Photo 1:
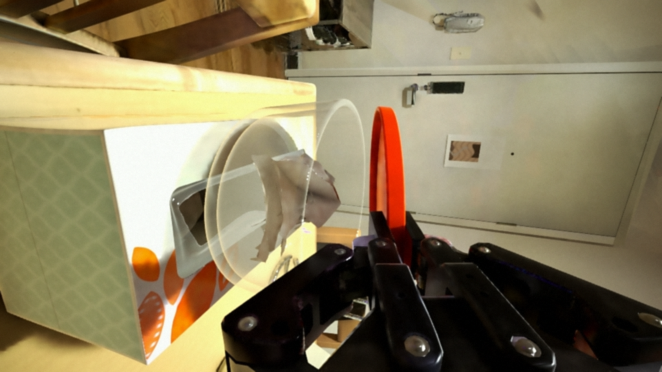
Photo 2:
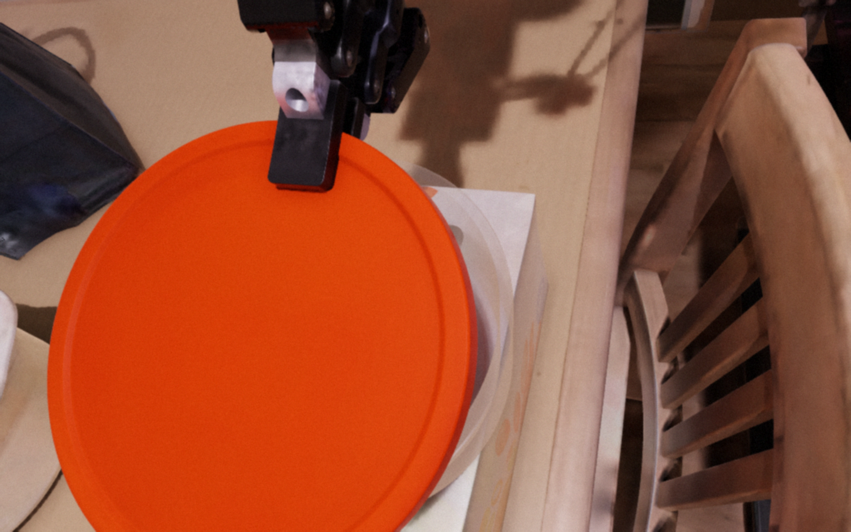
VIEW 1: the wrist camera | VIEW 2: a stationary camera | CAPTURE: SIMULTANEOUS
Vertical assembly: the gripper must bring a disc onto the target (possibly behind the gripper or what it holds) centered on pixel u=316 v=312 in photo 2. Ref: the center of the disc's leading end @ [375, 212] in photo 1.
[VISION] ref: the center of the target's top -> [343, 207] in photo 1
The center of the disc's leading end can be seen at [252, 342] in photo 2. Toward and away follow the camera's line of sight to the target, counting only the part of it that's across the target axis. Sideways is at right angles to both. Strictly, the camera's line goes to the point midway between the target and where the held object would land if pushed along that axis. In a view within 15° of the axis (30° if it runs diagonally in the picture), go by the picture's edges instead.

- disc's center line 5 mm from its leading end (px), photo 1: [381, 212]
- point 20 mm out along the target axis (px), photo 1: [370, 210]
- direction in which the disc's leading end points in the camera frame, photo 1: [-1.00, 0.00, 0.07]
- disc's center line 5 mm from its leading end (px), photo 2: [243, 341]
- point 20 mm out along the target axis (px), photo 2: [293, 291]
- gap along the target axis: 20.2 mm
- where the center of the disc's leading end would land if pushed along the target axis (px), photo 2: [279, 359]
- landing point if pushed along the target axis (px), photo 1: [349, 208]

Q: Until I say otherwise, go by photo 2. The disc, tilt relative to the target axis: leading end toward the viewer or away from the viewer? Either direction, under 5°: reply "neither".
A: away

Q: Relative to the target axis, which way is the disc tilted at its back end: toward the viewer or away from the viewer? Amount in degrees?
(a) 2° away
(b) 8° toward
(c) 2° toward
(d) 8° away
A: b

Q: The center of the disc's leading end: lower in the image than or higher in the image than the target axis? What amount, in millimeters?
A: 22.2 mm lower

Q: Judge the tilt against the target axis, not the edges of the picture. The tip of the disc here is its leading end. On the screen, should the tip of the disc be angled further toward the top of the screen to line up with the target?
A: No

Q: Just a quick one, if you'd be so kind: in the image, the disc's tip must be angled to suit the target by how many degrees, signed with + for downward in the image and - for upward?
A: +12°
